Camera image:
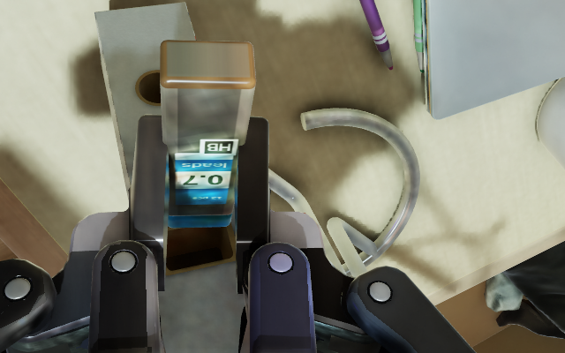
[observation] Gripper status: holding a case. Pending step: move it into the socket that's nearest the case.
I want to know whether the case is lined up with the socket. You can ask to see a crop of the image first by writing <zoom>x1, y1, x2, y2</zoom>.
<zoom>60, 10, 360, 310</zoom>
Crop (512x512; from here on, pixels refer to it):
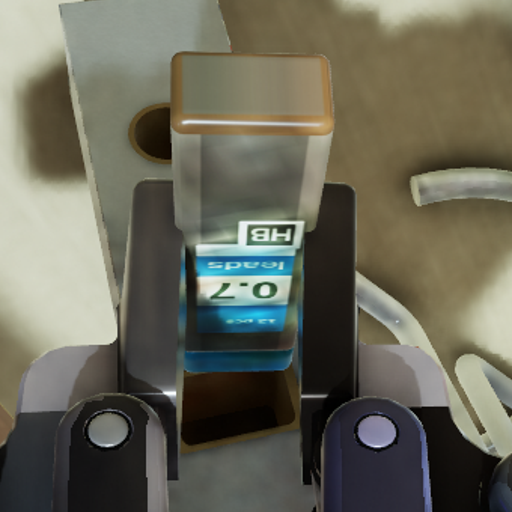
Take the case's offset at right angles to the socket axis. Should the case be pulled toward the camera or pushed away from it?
pulled
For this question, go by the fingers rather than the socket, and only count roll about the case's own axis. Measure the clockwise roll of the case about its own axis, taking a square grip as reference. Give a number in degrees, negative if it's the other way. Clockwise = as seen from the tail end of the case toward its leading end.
-2
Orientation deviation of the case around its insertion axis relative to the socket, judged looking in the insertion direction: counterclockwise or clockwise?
clockwise
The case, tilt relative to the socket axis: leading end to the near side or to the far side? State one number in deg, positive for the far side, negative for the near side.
+2
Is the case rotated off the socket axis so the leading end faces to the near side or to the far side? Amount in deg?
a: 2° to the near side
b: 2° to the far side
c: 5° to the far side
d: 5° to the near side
b
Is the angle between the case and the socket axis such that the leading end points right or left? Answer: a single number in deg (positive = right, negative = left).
0
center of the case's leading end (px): (235, 345)
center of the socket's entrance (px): (233, 401)
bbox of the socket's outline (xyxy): [168, 358, 297, 447]
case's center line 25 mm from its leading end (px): (240, 279)
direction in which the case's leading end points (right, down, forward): [-0.14, 0.46, 0.88]
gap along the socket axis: 20.8 mm
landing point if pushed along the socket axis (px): (232, 393)
